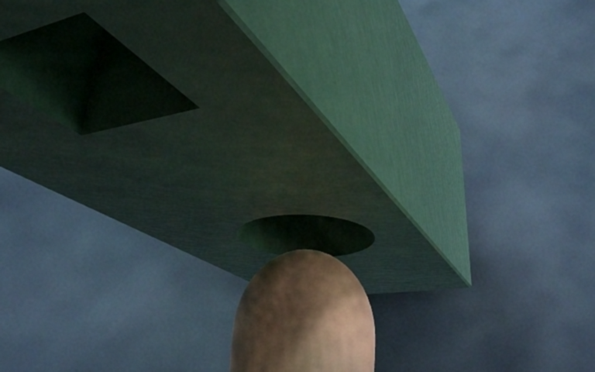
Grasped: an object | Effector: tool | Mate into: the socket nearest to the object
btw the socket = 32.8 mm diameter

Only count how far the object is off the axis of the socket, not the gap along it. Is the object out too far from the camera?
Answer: No
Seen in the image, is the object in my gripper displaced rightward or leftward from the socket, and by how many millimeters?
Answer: Rightward, 1 mm
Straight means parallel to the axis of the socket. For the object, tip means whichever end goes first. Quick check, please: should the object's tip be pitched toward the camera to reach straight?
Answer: No
